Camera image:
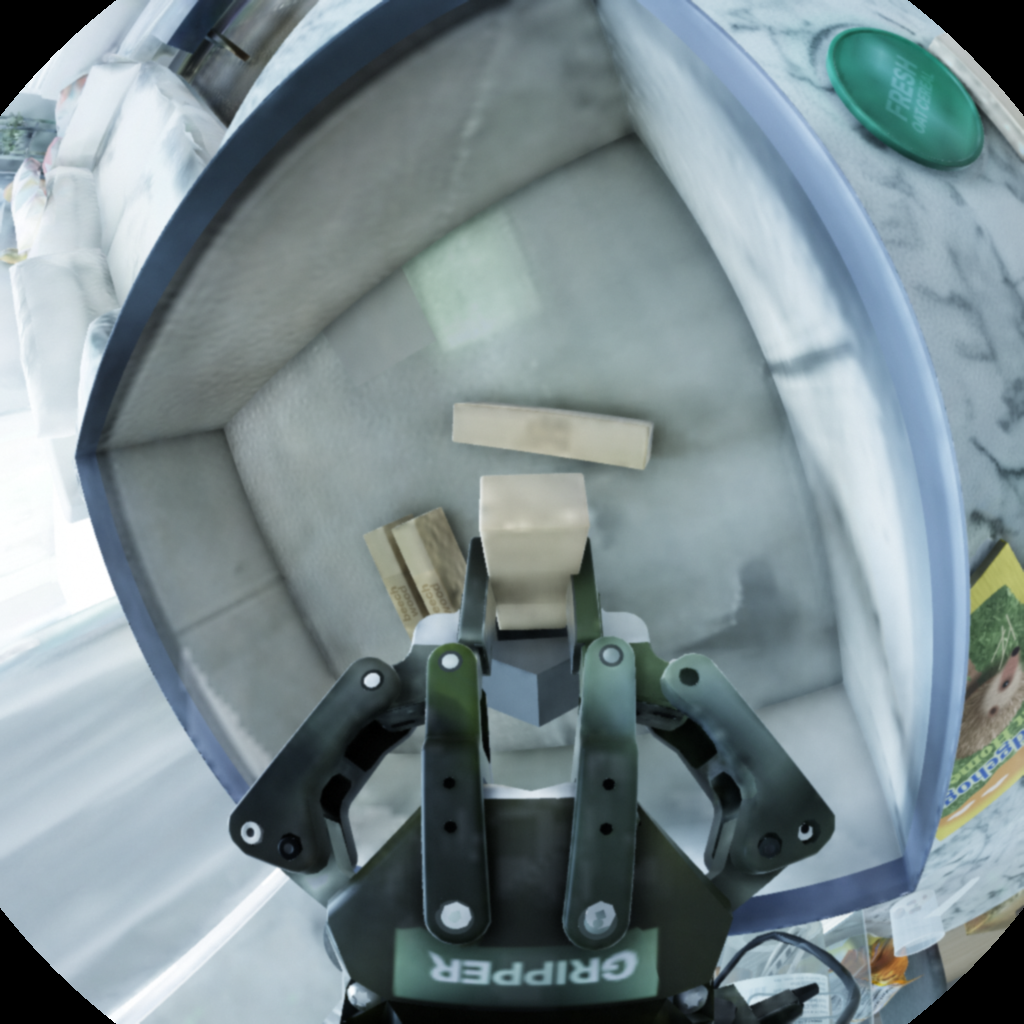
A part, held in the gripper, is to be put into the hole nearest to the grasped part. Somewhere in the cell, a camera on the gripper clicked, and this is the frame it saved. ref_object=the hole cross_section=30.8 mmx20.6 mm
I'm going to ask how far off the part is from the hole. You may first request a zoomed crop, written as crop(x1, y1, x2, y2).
crop(350, 360, 660, 670)
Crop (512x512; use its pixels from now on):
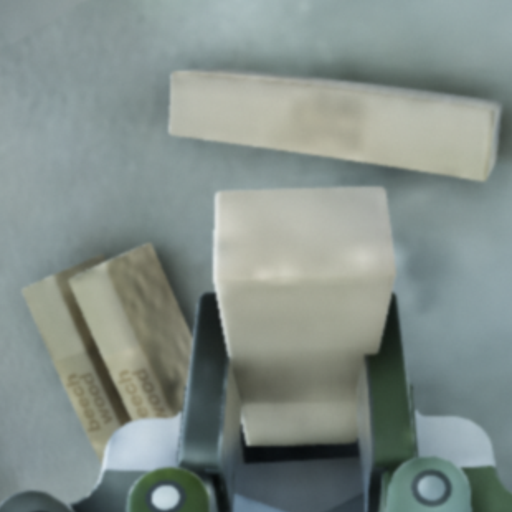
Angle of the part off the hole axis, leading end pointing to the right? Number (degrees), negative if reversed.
0
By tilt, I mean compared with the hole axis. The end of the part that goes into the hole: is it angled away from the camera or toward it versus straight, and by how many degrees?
Away from the camera, 32°
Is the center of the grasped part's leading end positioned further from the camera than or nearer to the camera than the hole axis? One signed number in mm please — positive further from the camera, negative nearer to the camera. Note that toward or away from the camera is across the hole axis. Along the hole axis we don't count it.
-0.4
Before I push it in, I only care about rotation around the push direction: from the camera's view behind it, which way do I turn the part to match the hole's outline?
Counterclockwise
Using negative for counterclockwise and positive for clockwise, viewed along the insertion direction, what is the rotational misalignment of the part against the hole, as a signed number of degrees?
+2°
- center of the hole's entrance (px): (302,430)
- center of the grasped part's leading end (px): (300,414)
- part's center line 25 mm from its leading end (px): (298,372)
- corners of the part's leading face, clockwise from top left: (246,385), (353,382), (357,443), (245,447)
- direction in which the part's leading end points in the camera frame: [0.06, 0.53, 0.85]
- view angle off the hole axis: 50°
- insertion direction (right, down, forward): [0.07, 0.89, 0.44]
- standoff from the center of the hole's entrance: 5.3 mm
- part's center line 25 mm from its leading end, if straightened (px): (295,322)
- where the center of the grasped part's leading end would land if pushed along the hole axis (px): (301,432)
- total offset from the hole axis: 0.5 mm
